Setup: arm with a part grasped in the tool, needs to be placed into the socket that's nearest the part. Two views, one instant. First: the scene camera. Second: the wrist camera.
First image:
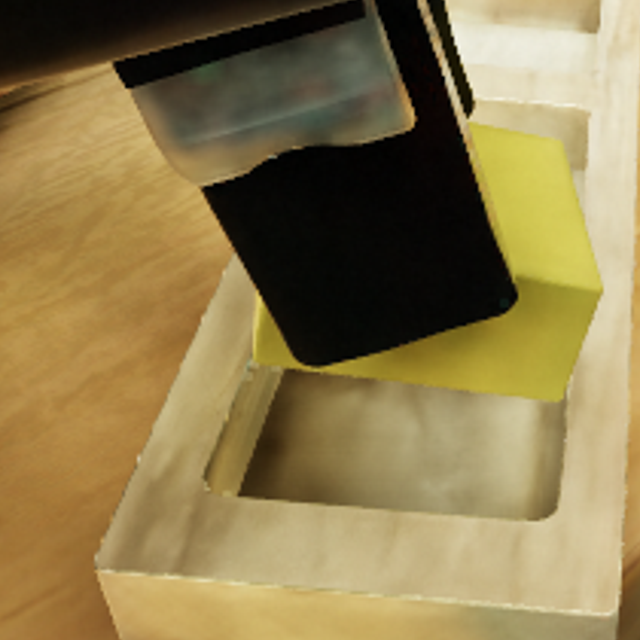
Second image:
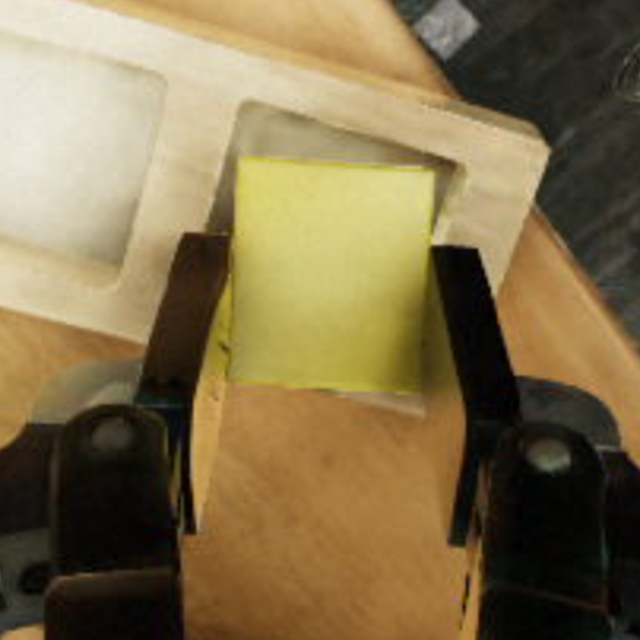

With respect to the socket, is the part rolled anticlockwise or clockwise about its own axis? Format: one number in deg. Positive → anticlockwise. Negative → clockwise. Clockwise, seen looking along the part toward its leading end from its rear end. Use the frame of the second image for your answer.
13
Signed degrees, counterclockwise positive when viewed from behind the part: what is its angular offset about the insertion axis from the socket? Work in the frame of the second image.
+13
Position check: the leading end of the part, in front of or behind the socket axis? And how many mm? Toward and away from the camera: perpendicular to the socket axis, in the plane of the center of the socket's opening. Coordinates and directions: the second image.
In front, 0.2 mm
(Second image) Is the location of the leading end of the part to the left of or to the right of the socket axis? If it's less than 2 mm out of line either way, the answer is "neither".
neither
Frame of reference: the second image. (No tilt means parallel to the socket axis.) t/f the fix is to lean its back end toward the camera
false
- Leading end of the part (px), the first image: [405, 301]
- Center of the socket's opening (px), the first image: [407, 387]
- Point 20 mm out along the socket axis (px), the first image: [401, 248]
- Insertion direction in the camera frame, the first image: [-0.07, 0.72, 0.69]
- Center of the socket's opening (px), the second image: [323, 239]
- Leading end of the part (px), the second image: [326, 264]
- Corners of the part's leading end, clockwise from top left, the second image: [242, 153], [423, 165], [409, 372], [230, 362]
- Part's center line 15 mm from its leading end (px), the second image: [329, 274]
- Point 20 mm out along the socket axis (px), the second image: [323, 280]
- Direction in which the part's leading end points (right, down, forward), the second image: [-0.05, -0.08, 1.00]
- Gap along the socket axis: 13.2 mm
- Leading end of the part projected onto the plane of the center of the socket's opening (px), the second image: [326, 237]
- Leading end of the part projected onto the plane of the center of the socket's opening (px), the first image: [409, 389]
